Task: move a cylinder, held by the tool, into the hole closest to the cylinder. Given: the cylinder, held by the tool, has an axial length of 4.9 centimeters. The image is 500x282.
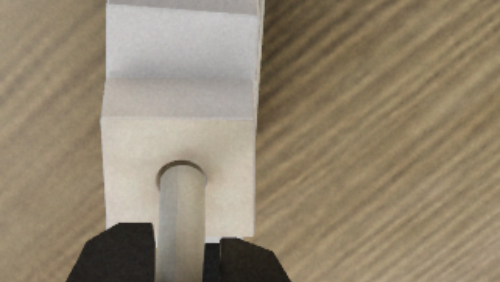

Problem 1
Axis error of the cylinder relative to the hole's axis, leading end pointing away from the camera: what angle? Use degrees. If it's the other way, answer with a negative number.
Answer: 0
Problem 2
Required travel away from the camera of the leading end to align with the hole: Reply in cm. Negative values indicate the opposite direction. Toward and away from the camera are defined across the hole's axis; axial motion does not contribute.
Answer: 0.16
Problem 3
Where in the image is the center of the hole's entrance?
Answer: [181, 181]
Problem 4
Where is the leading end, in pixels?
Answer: [182, 183]
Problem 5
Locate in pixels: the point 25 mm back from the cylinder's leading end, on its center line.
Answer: [180, 265]
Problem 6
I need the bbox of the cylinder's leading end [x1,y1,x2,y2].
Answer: [160, 164, 205, 201]
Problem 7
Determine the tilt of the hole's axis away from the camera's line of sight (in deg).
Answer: 36 degrees
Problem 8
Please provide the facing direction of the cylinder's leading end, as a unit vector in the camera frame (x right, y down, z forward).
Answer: [-0.03, -0.60, 0.80]
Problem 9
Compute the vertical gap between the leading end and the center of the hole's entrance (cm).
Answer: 0.28 cm
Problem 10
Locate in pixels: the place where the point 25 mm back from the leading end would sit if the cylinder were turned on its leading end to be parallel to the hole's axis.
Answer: [180, 265]
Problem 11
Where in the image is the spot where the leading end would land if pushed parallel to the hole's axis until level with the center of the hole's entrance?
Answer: [183, 174]
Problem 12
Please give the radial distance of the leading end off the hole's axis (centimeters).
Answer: 0.16 cm
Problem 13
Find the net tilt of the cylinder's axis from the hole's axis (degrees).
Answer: 0 degrees
